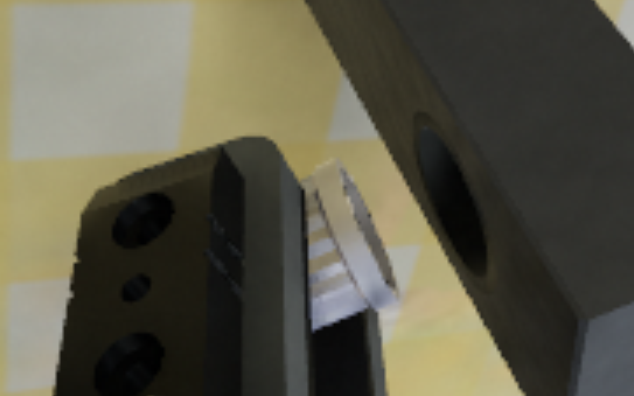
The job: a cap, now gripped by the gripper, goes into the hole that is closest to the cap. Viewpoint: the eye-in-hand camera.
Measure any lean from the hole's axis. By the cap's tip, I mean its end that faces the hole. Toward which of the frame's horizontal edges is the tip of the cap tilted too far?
Toward the top edge
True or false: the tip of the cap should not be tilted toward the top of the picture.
True
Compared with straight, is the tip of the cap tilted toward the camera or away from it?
The tip is tilted 15° toward the camera.
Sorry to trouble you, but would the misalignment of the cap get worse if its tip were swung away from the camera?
No
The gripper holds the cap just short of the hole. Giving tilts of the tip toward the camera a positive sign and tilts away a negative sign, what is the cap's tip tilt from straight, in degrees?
+15°
